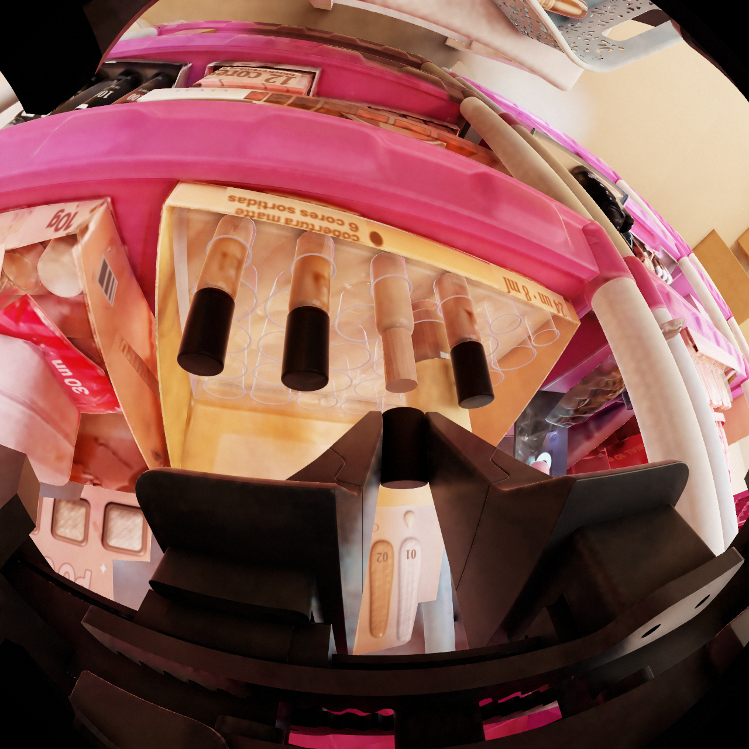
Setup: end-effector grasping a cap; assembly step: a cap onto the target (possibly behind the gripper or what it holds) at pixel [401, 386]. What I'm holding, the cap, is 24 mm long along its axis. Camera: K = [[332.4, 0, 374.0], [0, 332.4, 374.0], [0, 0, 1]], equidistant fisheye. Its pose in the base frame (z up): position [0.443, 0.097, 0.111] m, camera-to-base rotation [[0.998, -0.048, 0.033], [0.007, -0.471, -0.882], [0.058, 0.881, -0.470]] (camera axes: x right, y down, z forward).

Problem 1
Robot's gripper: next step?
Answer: Swing the cap's tail end 4° right and 3° away from the camera, pivoting on its leading end. Shift the cap 3.0 mm towards the camera. Then guide it straight on.
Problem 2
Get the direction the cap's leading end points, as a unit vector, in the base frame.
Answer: [0.07, -0.05, -1.00]
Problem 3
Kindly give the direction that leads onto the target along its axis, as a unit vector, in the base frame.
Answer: [0.00, 0.00, -1.00]
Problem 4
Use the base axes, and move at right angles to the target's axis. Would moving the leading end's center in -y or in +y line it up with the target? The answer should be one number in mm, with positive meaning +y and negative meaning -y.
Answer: +3.0
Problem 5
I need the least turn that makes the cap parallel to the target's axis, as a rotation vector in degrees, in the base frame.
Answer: [3, 4, 0]
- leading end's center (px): [403, 415]
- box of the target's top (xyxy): [385, 378, 417, 393]
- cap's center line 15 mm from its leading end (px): [404, 458]
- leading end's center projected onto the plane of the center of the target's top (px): [400, 390]
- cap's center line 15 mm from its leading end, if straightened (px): [407, 459]
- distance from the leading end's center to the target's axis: 3.0 mm
